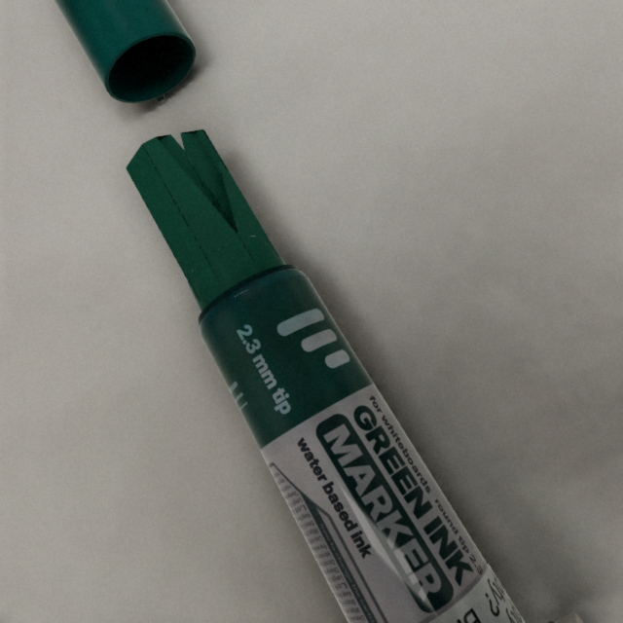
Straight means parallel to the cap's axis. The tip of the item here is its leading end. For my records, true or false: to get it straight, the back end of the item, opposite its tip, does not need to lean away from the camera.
False
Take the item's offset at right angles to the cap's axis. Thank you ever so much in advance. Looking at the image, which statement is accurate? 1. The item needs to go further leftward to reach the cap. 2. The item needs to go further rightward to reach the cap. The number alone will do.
2
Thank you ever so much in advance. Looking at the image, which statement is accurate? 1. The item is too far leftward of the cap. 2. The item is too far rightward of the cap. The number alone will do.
1
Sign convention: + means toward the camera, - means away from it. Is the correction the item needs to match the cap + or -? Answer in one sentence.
The correction is -.
